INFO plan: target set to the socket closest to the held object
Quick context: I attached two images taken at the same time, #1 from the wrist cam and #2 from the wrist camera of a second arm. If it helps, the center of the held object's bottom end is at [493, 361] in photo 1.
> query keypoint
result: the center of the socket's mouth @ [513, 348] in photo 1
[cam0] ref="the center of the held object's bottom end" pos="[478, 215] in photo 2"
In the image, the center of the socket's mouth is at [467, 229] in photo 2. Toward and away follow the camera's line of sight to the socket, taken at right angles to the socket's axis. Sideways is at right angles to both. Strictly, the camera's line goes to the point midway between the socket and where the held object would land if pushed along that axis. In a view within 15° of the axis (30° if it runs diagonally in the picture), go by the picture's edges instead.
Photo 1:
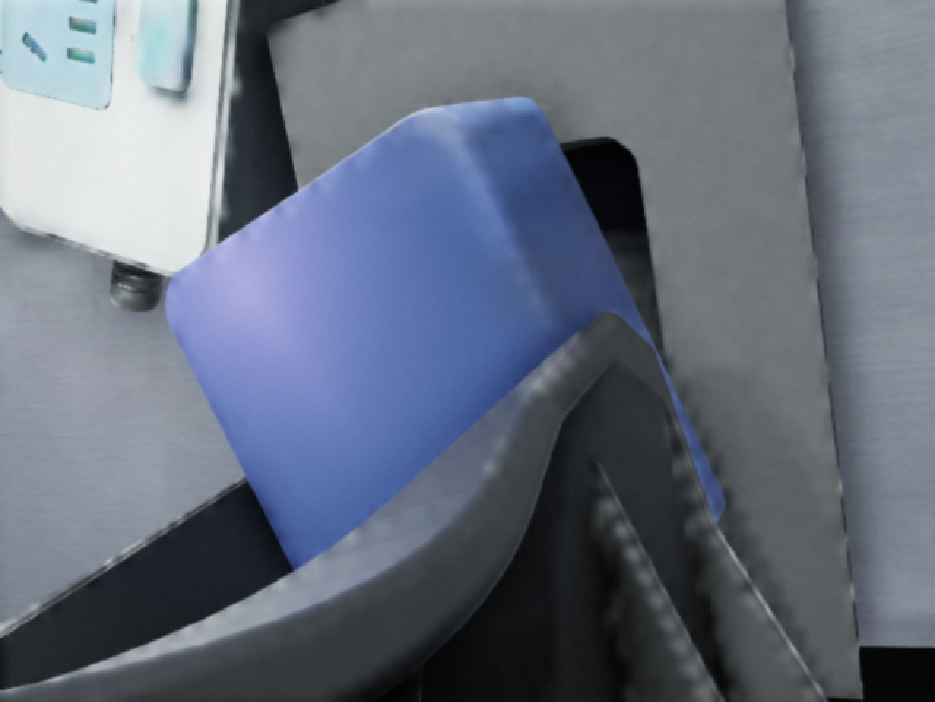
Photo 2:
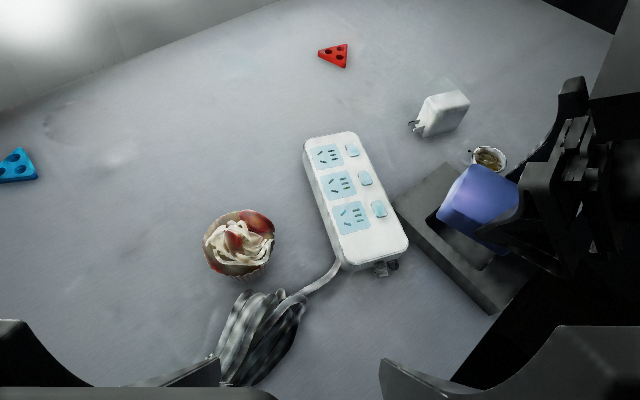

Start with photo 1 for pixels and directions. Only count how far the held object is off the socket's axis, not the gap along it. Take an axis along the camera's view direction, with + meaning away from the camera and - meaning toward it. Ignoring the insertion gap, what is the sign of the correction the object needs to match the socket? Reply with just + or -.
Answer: +
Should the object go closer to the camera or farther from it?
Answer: Farther
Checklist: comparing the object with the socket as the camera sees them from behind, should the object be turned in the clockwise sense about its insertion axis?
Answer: Yes
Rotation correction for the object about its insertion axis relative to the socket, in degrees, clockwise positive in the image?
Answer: +16.0
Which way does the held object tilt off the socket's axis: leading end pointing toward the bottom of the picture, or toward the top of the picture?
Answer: up
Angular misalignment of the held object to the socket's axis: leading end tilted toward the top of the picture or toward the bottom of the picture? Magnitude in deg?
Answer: 1.6° up
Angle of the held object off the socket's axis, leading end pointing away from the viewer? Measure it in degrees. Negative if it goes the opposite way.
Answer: -5.6
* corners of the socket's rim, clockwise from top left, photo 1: [352, 188], [632, 127], [689, 522], [418, 525]
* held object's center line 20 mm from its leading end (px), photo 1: [438, 399]
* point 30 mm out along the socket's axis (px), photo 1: [453, 385]
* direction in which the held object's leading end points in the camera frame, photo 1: [0.45, -0.28, 0.85]
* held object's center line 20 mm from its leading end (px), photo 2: [488, 207]
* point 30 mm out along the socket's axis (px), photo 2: [480, 216]
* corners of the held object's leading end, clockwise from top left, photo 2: [456, 177], [522, 214], [503, 258], [433, 217]
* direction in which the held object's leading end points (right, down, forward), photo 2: [-0.03, 0.43, 0.90]
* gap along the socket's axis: 23.3 mm
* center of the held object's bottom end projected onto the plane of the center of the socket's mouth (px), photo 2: [468, 225]
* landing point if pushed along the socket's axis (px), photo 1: [535, 335]
